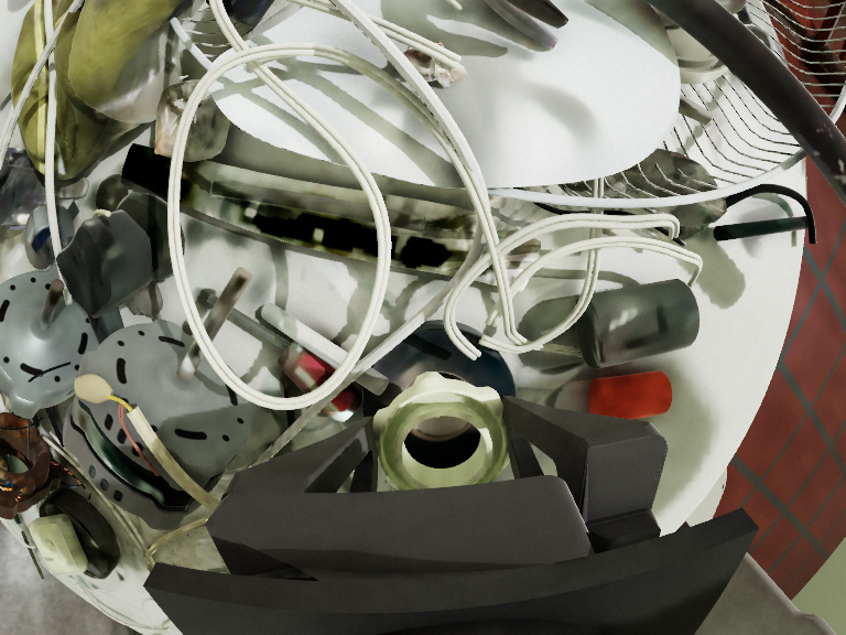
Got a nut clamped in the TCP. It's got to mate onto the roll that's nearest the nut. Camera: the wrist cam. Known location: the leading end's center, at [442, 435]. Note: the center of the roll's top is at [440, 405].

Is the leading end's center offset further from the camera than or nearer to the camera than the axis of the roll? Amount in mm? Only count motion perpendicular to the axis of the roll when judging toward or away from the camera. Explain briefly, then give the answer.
Leading end at [442, 435], roll at [440, 405]
Gap along the axis ≈ 42.8 mm
Pushed straight on, it lands at [438, 395]
Its miss has a component of 10.0 px nearer to the camera
Scale that way ≈ 1.87 px/mm
Offset = 10.0 / 1.87 = 5.3 mm
Final answer: 5.3 mm nearer
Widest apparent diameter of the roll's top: 156 px
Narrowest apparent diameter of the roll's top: 141 px
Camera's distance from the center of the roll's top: 20.4 cm
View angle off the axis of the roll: 23°
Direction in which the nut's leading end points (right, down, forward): [0.00, -0.20, 0.98]
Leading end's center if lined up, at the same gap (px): [444, 447]
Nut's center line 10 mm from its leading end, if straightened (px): [443, 448]
